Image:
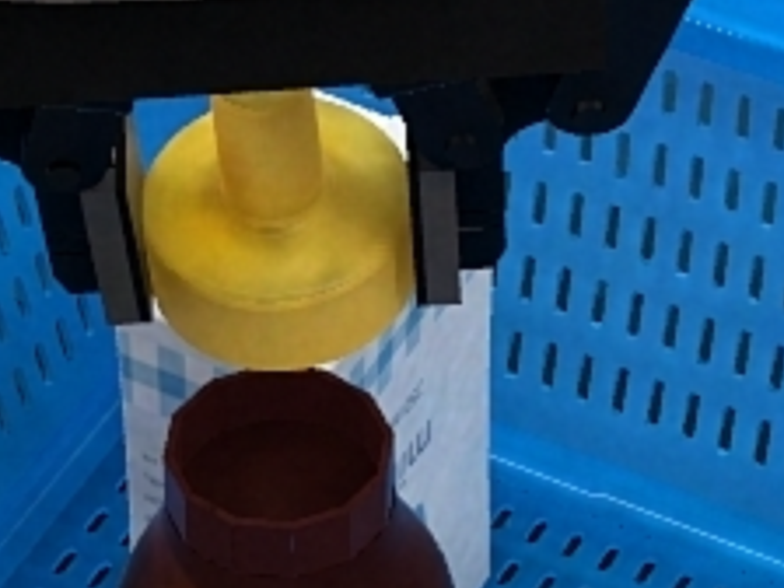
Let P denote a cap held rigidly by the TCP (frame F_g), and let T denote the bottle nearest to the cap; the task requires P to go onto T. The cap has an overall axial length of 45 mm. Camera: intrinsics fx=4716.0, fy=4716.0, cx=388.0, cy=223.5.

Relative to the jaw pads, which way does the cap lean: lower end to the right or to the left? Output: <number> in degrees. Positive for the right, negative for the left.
0.8

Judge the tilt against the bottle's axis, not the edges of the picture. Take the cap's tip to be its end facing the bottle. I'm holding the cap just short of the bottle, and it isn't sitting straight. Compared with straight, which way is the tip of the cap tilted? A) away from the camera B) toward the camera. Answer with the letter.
A

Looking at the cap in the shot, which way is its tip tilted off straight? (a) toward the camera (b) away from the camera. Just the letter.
b

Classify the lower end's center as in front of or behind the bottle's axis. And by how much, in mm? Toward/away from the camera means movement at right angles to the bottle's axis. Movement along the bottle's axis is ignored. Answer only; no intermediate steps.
18 mm behind

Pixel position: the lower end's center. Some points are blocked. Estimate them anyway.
(285, 264)

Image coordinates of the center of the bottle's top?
(278, 445)

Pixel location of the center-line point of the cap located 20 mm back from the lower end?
(273, 179)

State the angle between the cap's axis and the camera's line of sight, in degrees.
38.8

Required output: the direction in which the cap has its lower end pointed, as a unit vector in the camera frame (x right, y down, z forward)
[0.07, 0.63, 0.78]

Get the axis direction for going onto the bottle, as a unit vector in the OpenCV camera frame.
[0.01, 0.73, 0.68]

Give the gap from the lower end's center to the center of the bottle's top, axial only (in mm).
20

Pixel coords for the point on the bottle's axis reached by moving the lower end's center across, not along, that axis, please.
(275, 349)

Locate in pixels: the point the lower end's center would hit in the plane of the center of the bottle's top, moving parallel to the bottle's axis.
(287, 360)
